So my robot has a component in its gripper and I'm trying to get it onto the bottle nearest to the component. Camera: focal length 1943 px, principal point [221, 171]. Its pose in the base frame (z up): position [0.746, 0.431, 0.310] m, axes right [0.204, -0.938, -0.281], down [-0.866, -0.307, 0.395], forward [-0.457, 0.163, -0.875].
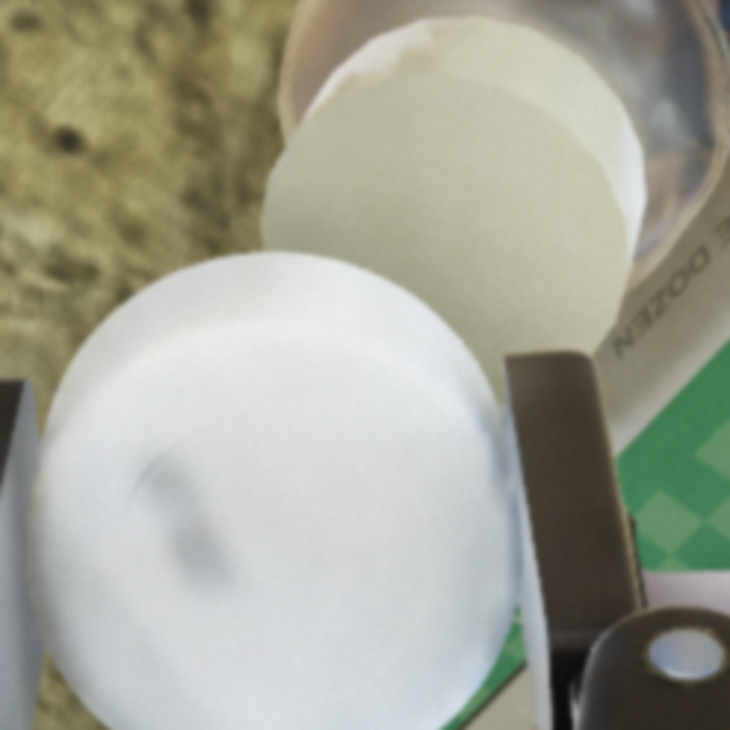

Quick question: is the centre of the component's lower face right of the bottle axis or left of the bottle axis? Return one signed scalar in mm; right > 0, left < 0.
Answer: -5.2
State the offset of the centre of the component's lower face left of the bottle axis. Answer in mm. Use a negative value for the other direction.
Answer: 5.2
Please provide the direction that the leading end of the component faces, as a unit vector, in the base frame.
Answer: [-0.26, 0.19, -0.95]
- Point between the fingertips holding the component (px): [273, 458]
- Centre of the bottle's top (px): [441, 248]
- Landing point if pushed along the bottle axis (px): [338, 345]
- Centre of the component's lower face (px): [274, 478]
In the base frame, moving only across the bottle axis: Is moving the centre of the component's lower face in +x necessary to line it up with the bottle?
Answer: Yes
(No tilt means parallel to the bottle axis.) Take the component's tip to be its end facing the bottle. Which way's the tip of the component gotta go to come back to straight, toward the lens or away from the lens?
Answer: Toward
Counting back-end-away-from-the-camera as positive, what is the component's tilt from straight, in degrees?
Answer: -17 degrees
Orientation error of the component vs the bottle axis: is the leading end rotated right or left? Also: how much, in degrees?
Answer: Left, 9°
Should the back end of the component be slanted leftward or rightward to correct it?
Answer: It should be slanted leftward.
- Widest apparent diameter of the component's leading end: 469 px
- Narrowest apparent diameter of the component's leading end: 440 px
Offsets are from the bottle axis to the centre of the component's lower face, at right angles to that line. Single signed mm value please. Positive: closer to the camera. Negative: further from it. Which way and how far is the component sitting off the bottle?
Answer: -14.6
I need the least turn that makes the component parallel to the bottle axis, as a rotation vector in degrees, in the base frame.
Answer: [-11, -15, 0]
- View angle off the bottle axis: 28°
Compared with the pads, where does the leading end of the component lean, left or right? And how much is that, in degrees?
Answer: Left, 1°
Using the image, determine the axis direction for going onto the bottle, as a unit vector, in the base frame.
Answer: [0.00, 0.00, -1.00]
